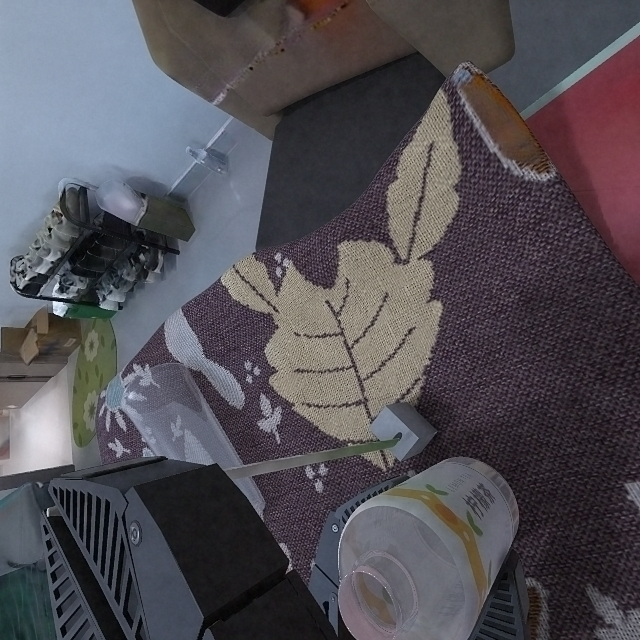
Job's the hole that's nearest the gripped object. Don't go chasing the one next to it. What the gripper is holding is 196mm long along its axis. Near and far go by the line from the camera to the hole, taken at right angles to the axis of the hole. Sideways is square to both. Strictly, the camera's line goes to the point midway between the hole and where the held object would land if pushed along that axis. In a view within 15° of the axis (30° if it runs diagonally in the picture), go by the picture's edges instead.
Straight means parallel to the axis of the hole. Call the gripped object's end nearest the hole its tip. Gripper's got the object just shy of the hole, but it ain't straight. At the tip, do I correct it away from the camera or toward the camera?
Away
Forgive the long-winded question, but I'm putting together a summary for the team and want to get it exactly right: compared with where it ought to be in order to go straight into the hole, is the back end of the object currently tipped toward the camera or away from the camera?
Away
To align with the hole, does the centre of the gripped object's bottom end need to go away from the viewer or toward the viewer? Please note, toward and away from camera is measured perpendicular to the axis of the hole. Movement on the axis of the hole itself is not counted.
away
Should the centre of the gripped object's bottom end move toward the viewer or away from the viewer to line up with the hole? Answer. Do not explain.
away
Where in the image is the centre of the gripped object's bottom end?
[395, 442]
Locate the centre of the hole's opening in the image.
[397, 438]
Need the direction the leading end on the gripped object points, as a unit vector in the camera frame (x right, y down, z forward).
[0.69, 0.13, 0.72]
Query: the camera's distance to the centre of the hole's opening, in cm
28.1 cm
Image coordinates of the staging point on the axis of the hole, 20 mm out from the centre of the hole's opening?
[384, 442]
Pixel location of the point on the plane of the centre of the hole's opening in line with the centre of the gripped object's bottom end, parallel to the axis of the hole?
[401, 440]
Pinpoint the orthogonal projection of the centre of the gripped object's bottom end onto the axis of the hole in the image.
[391, 440]
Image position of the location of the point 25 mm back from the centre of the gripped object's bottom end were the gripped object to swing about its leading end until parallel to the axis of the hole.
[379, 448]
